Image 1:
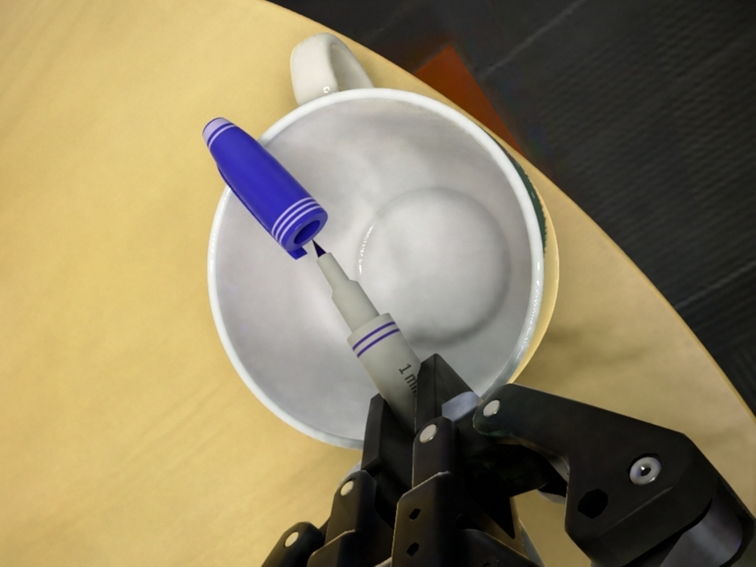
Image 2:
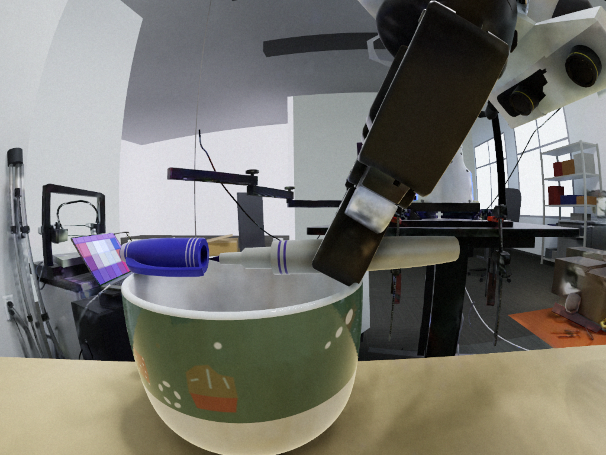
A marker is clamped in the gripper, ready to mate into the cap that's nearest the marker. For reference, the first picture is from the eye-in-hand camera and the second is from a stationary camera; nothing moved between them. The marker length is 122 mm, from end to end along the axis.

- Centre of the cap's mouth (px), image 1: (306,232)
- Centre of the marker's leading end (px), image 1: (311,237)
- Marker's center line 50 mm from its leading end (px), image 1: (394,367)
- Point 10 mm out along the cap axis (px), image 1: (326,254)
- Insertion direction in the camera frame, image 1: [-0.66, -0.72, 0.21]
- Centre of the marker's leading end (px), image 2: (206,258)
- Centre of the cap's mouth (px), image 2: (203,255)
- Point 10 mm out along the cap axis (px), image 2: (222,256)
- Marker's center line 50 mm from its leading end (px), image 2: (306,256)
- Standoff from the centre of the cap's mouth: 1.8 mm
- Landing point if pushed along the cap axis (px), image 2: (203,258)
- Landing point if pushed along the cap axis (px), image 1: (307,233)
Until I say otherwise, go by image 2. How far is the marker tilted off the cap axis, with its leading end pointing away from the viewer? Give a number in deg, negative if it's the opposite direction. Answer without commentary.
8
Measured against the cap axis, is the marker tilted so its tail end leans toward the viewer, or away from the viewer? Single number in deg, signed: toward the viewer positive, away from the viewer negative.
8
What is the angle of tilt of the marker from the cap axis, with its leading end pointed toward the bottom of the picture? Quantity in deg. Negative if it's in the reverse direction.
2
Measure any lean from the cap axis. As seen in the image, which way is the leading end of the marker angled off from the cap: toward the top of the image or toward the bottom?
bottom
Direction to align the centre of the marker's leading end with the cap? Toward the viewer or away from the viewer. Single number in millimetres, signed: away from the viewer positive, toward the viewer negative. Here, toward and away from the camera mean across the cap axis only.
0.4
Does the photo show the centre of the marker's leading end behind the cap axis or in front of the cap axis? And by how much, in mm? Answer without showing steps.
In front, 0.4 mm
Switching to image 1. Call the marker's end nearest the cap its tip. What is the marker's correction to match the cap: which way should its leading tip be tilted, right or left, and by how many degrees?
Left, 9 degrees
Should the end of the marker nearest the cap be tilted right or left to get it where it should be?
left
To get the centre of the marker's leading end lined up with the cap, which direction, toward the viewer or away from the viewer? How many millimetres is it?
Toward, 1.5 mm
